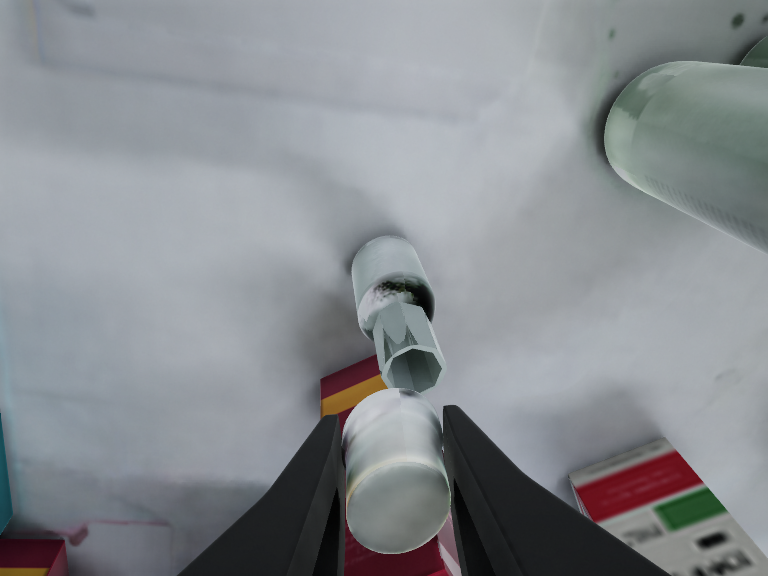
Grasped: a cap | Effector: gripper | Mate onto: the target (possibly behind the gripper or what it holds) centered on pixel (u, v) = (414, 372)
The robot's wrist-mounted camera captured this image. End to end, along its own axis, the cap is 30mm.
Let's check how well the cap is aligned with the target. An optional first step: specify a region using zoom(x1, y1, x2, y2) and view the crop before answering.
zoom(250, 236, 590, 576)
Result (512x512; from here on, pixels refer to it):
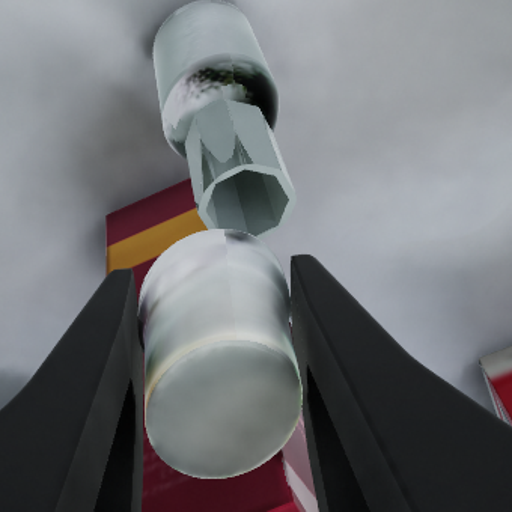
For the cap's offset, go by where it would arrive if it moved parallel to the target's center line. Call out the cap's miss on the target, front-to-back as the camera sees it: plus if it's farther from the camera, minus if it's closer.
-1.8 mm
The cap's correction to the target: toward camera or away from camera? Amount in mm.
Away from camera, 1.8 mm.
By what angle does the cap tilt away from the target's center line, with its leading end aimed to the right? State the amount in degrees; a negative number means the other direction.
1
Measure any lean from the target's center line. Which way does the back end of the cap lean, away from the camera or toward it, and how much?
Toward the camera, 15 degrees.
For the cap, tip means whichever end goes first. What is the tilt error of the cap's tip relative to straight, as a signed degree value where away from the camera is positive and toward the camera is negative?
+15°
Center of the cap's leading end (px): x=211, y=294
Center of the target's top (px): x=246, y=205
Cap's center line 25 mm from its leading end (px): x=221, y=388
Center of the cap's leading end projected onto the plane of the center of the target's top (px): x=196, y=208
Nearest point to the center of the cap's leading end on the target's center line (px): x=270, y=290
